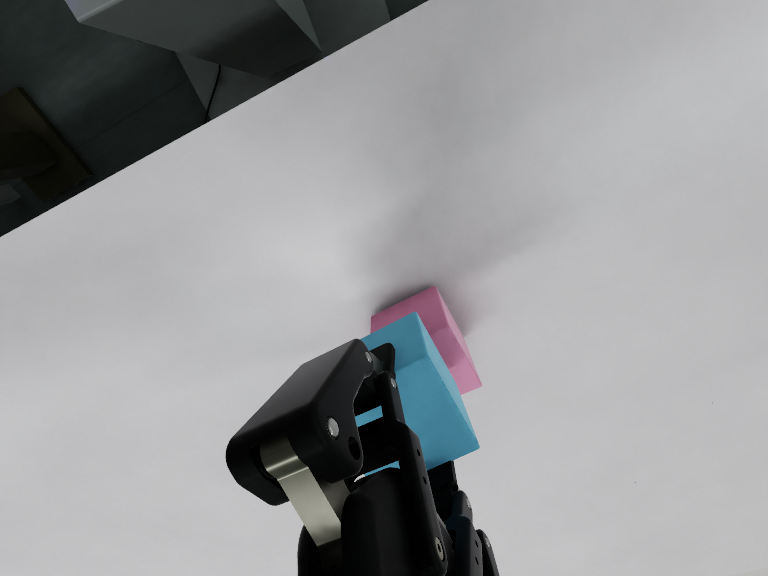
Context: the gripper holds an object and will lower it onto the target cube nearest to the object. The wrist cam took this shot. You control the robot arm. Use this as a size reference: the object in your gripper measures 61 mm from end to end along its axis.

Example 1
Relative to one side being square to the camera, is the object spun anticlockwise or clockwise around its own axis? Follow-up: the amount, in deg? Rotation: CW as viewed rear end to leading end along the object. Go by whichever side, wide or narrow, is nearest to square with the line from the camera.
Anticlockwise, 24 degrees

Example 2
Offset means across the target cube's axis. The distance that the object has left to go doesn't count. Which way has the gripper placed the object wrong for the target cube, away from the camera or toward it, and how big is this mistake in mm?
Toward the camera, 18.2 mm.

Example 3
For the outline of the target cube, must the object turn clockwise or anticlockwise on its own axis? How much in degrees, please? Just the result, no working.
0 degrees

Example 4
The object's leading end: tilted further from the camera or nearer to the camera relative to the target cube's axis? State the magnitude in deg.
Further, 11 degrees

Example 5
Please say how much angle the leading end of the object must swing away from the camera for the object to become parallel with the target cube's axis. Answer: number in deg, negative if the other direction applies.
-11

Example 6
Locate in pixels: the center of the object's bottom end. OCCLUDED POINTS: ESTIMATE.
x=396, y=368

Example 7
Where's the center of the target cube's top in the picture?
x=427, y=375

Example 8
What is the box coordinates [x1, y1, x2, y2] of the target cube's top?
[368, 325, 483, 417]

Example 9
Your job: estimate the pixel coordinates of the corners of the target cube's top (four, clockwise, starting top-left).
x=368, y=362, x=449, y=325, x=483, y=387, x=408, y=417

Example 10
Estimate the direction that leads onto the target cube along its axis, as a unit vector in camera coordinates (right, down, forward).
[-0.02, -0.45, 0.89]

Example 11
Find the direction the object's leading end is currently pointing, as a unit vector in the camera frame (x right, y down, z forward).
[-0.01, -0.28, 0.96]

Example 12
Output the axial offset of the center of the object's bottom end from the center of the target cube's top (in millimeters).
10.3 mm

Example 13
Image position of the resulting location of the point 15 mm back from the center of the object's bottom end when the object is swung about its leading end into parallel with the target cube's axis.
x=397, y=383

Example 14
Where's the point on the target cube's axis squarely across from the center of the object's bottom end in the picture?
x=429, y=385

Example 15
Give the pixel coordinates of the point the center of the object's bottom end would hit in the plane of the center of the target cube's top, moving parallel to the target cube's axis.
x=395, y=358
